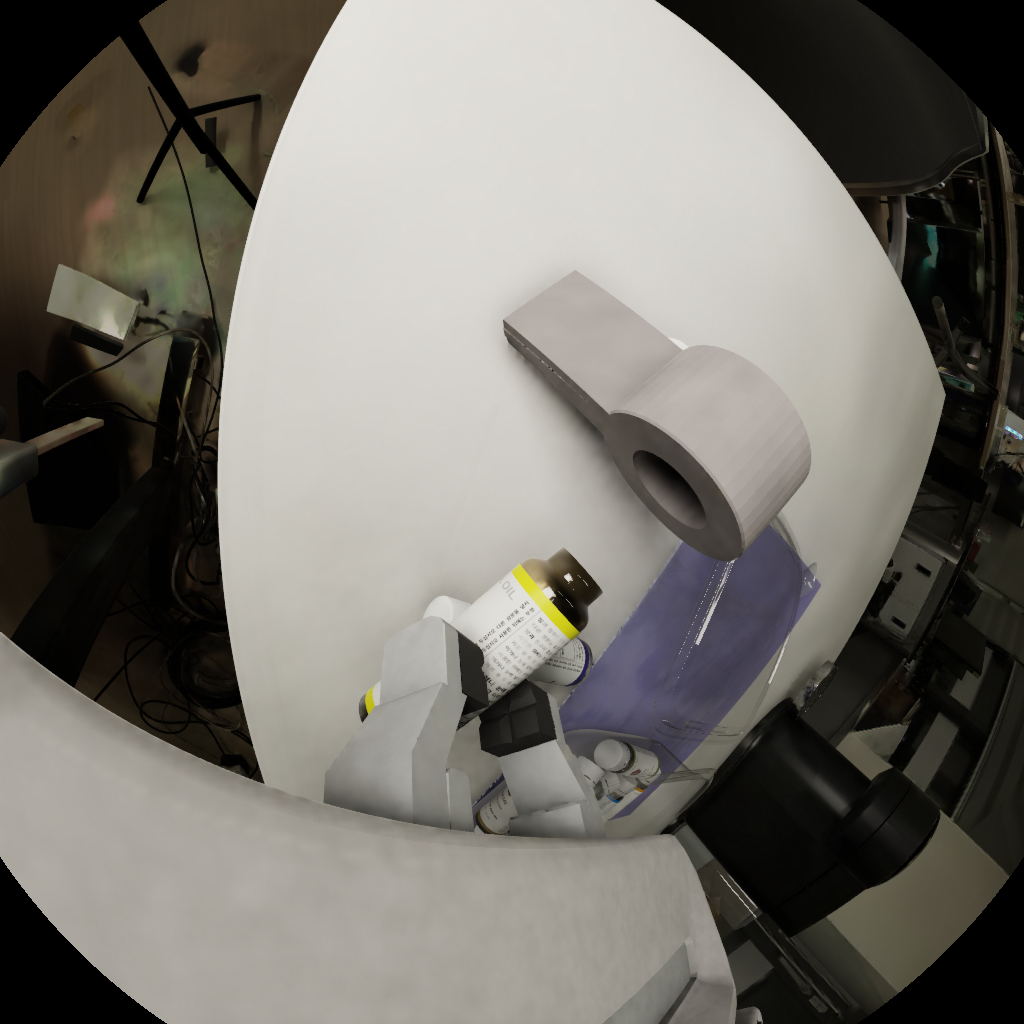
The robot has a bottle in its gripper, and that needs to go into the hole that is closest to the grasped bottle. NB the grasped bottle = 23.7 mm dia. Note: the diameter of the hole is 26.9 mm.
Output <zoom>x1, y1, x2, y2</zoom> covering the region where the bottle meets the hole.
<zoom>430, 360, 800, 730</zoom>
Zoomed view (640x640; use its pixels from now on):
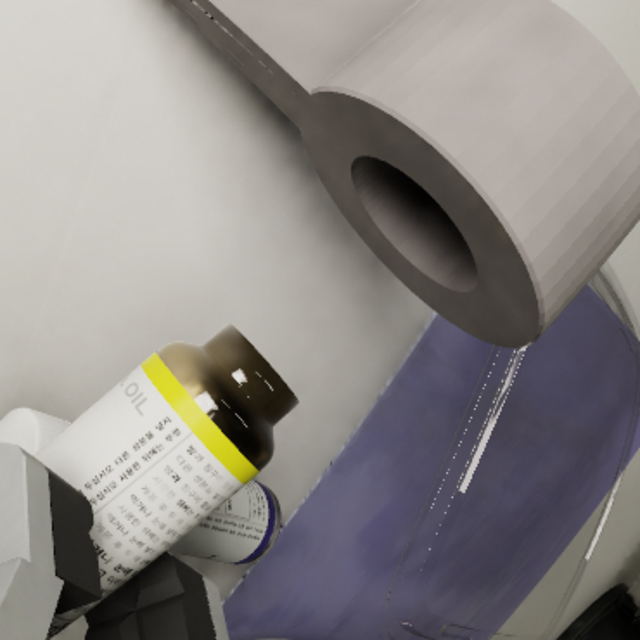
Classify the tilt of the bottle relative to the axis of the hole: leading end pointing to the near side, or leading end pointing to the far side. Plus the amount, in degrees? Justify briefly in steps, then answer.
If it were straight, the bottle would be seen about 85° from end-on
It's seen about 86° from end-on
Its tail end leans 86 - 85 = 1° to the far side, so its leading end points to the near side
Answer: 1° to the near side
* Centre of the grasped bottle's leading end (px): [263, 362]
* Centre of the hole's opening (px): [412, 225]
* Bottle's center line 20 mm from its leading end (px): [161, 451]
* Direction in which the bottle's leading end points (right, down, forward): [0.76, -0.65, 0.03]
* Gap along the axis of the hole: 30.8 mm
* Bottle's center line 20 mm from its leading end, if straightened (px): [161, 451]
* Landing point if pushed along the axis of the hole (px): [409, 228]
